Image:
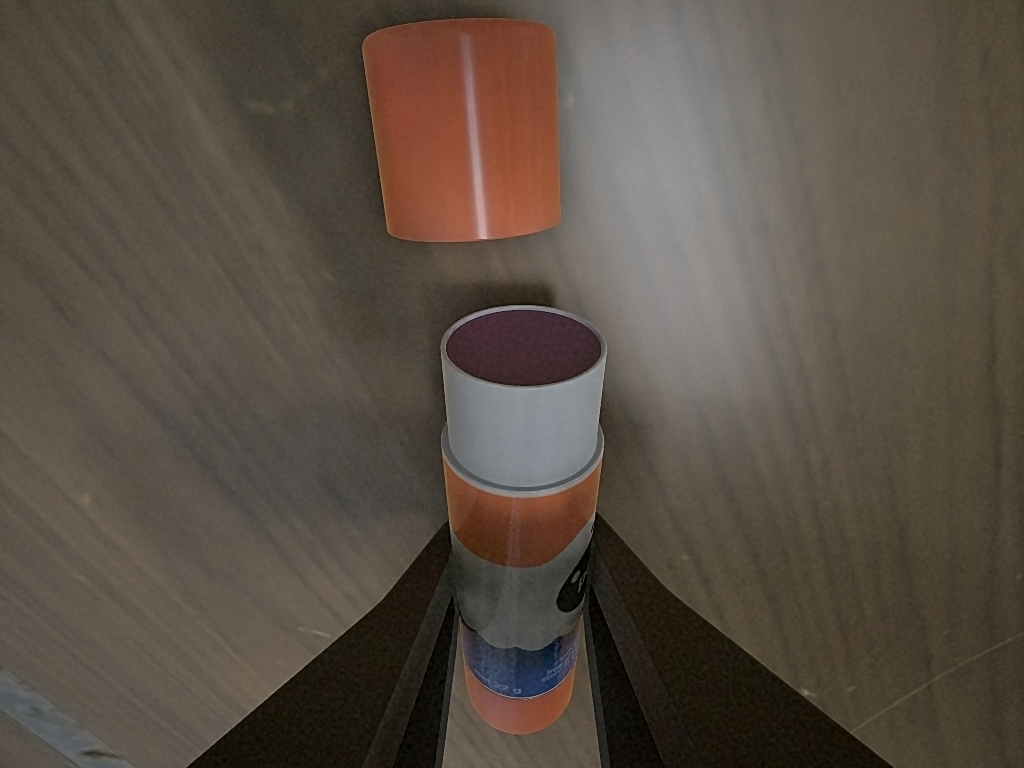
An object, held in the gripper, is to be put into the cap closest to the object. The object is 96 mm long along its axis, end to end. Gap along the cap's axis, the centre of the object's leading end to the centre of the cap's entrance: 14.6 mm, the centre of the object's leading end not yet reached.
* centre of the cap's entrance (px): (474, 223)
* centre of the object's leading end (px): (523, 340)
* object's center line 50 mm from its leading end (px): (520, 558)
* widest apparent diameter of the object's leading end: 167 px
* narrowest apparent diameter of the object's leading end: 83 px
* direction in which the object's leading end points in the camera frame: [0.00, -0.82, -0.57]
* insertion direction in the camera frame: [-0.05, -0.89, -0.45]
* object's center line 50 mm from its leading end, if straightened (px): (535, 586)
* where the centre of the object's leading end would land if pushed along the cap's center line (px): (518, 240)
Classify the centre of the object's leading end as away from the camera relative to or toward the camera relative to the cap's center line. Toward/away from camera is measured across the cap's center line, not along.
toward
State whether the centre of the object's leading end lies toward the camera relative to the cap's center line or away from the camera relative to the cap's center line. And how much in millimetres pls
toward, 14.6 mm
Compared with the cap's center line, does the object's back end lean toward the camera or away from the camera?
away
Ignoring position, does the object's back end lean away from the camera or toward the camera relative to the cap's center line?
away
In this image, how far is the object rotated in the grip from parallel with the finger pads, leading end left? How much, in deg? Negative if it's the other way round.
0
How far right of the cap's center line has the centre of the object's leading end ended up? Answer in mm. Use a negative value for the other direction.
6.3
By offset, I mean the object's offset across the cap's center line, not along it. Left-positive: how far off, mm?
-6.3 mm
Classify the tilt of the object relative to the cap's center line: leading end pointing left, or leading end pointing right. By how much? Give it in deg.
right, 3 deg
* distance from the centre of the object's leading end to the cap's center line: 15.9 mm
